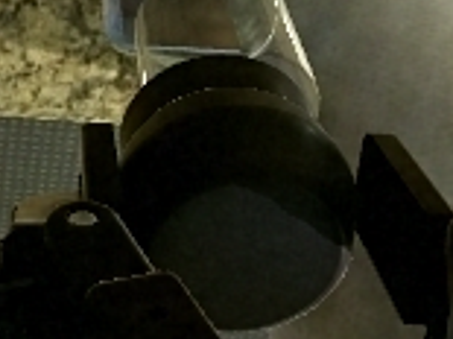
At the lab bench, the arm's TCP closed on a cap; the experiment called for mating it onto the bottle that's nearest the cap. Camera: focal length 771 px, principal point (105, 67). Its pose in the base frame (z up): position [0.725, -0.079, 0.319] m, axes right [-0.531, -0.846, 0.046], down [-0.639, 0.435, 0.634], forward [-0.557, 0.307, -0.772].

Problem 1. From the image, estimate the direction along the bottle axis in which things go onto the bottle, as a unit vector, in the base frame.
[0.00, 0.00, -1.00]
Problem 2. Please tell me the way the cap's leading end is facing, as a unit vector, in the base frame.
[-0.17, 0.06, -0.98]
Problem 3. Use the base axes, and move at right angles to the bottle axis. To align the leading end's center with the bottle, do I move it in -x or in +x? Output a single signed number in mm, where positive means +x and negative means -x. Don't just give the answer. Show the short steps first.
Move right ≈ 5.4 mm, along [-0.29, -0.96, 0.00]
Move away from the camera ≈ 0.7 mm, along [-0.96, 0.29, 0.00]
x: 5.4 × -0.29 + 0.7 × -0.96 = -2.2 mm
So: -2.2
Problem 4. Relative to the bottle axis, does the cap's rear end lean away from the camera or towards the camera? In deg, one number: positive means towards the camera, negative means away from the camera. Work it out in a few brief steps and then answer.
Leading end at (215, 138)
30 mm back along its center line: (233, 218)
If it were straight, that would be at (237, 236)
The difference has a component of 15.9 px towards the camera
At about 2.93 px/mm, that's 15.9 / 2.93 = 5.4 mm
Its rear end leans asin(5.4 / 30) = 10° that way, so its leading end points away from the camera
So: 10
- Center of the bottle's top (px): (233, 120)
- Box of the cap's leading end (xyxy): [118, 53, 312, 213]
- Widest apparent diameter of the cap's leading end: 195 px
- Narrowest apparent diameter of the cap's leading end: 158 px
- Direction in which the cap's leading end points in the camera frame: [-0.01, -0.49, 0.87]
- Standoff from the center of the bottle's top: 5.4 mm
